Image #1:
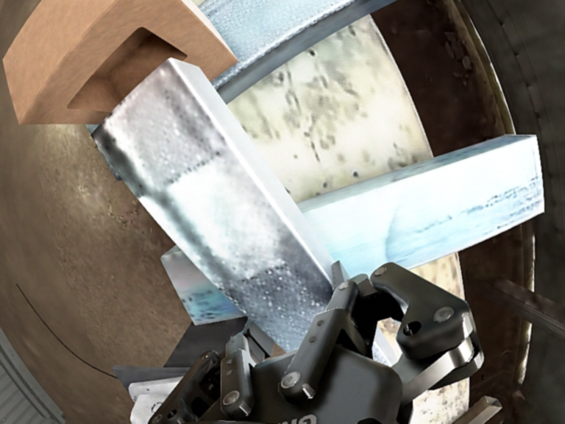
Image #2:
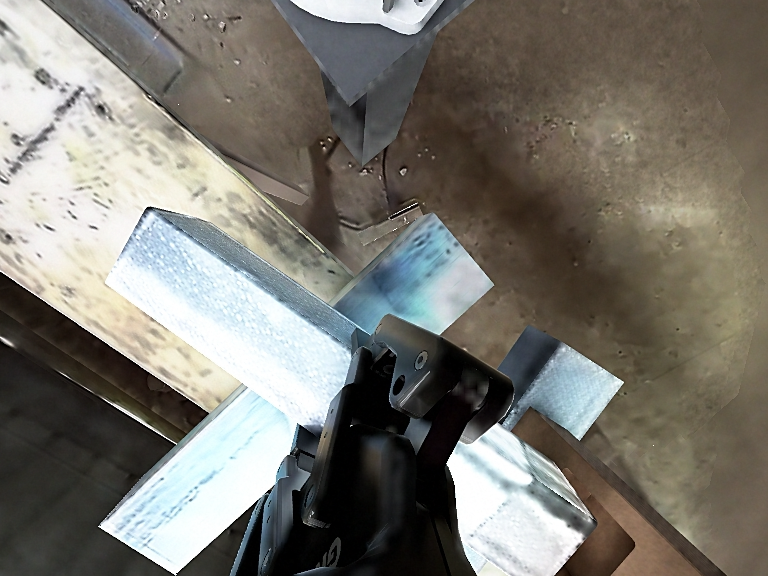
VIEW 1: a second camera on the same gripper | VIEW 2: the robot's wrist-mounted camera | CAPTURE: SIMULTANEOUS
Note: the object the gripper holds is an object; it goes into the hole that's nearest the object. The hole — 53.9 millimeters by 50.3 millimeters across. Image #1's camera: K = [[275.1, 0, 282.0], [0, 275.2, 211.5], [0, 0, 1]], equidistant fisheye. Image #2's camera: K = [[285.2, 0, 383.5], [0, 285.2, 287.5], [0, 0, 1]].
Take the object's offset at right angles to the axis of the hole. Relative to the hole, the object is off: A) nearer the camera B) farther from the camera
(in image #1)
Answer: B
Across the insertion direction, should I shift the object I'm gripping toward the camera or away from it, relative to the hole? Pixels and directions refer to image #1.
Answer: I should shift it toward the camera.
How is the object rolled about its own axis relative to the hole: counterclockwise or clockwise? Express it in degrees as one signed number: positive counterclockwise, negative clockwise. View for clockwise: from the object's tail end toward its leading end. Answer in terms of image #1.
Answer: -1
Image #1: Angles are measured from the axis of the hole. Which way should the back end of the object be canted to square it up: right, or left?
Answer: It should be canted left.
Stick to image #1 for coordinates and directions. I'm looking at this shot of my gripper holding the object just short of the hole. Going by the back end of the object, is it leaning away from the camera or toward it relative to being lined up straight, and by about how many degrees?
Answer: Away from the camera, 12°
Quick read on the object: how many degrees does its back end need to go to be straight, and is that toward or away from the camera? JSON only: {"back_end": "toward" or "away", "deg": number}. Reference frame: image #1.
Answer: {"back_end": "toward", "deg": 12}
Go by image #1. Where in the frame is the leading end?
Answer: [147, 96]
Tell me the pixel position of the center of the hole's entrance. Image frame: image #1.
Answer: [129, 77]
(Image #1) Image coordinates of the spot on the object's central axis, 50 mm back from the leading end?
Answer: [203, 171]
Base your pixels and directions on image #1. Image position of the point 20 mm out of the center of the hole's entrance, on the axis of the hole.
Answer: [145, 105]
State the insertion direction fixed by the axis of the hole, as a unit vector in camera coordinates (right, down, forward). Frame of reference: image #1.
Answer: [-0.54, -0.83, -0.15]
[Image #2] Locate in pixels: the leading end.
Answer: [544, 519]
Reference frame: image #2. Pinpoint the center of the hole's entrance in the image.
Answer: [568, 533]
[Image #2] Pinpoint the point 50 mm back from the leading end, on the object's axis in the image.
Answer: [475, 470]
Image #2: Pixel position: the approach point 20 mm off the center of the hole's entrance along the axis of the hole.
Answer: [544, 520]
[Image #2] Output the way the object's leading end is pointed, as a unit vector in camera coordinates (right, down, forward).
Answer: [0.82, 0.57, -0.04]
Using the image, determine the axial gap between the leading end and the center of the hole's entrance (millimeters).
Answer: 14 mm
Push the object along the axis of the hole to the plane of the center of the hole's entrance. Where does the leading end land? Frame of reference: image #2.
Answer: [561, 528]
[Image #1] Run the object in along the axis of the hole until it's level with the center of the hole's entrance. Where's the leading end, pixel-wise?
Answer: [136, 76]
